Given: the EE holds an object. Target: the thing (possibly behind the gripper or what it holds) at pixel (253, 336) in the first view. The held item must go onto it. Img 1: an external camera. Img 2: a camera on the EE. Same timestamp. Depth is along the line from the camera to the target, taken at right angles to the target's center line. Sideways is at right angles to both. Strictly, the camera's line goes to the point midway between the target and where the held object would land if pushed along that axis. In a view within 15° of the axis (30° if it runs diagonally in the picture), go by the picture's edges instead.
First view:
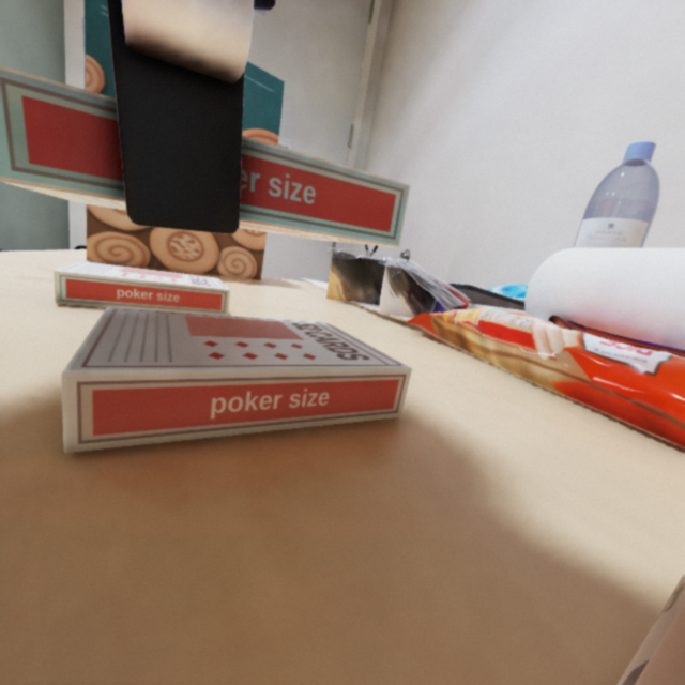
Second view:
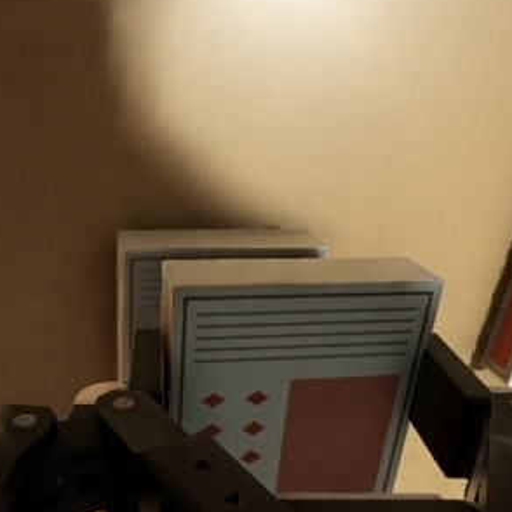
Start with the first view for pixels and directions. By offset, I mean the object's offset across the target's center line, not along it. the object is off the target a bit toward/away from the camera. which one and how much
away, 5.1 mm
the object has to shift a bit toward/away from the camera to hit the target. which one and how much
toward, 5.1 mm
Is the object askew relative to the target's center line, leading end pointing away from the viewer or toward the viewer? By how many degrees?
away, 1.3 deg
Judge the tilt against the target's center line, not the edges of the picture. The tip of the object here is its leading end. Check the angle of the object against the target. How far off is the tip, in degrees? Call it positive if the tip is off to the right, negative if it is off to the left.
+2.3°
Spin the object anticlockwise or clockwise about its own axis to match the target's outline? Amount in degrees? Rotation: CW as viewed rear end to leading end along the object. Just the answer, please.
clockwise, 0.2 deg
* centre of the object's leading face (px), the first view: [229, 224]
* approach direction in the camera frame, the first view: [-0.17, 0.96, 0.23]
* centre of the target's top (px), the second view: [217, 373]
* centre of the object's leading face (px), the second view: [271, 407]
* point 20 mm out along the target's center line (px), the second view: [230, 406]
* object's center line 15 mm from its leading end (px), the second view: [287, 438]
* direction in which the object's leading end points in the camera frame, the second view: [-0.15, -0.45, 0.88]
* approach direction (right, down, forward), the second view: [-0.17, -0.49, 0.86]
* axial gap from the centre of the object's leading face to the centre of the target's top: 35.3 mm
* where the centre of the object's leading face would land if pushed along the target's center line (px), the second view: [240, 347]
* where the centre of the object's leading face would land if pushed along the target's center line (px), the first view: [220, 329]
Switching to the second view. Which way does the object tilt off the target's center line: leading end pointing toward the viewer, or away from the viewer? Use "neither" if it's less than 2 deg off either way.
away
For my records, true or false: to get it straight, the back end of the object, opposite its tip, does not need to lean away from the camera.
False
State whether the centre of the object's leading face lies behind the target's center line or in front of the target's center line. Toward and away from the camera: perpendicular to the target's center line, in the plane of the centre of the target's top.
in front
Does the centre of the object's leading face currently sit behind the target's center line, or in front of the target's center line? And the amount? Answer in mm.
in front, 5.5 mm
